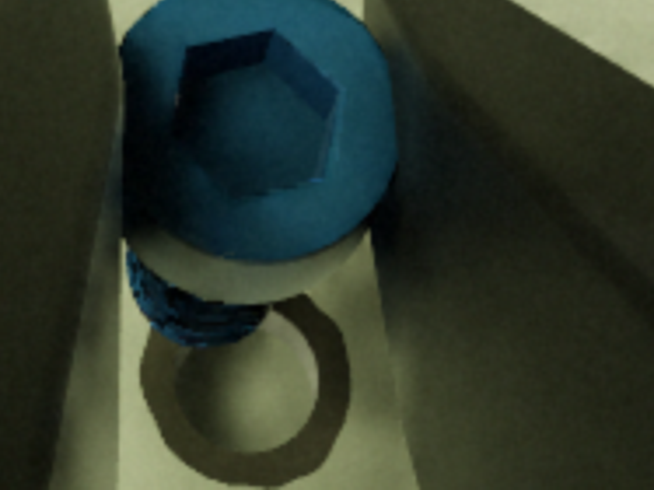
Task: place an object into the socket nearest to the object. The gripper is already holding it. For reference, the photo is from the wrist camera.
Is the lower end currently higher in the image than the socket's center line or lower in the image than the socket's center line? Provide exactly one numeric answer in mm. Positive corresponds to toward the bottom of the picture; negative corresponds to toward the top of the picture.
-2.9
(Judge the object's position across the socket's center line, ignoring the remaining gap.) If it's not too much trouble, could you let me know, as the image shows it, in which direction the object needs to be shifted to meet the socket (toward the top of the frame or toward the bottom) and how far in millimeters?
Toward the bottom of the frame, 2.9 mm
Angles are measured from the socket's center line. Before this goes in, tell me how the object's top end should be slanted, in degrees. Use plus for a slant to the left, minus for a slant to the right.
+5°
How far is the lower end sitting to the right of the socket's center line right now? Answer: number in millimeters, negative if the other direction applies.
-2.5
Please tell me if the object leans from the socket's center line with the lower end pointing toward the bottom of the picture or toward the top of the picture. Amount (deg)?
4° down
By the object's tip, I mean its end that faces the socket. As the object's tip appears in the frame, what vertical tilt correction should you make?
Tip tilted up
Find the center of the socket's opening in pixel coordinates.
x=245, y=376
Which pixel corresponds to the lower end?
x=202, y=269
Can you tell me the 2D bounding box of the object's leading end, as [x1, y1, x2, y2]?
[125, 192, 279, 347]
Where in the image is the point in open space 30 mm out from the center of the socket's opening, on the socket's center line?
x=255, y=295
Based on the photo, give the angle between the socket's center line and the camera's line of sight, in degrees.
7
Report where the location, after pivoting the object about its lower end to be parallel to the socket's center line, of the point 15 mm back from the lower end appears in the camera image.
x=202, y=214
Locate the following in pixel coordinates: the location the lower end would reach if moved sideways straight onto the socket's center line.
x=251, y=325
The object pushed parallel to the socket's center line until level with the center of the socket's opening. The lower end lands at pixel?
x=202, y=327
